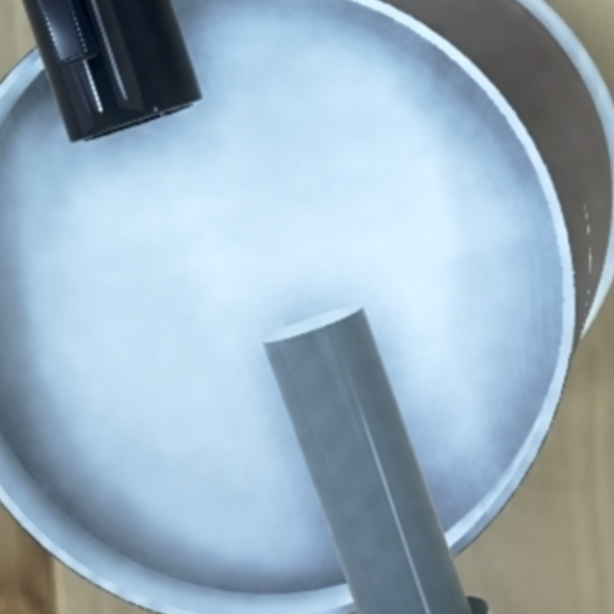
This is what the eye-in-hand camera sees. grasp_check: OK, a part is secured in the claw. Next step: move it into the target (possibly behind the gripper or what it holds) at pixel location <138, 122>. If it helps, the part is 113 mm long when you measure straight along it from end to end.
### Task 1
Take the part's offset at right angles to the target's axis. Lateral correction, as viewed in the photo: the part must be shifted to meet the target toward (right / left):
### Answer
Left
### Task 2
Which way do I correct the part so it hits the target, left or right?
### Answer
left
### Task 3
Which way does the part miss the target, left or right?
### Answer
right
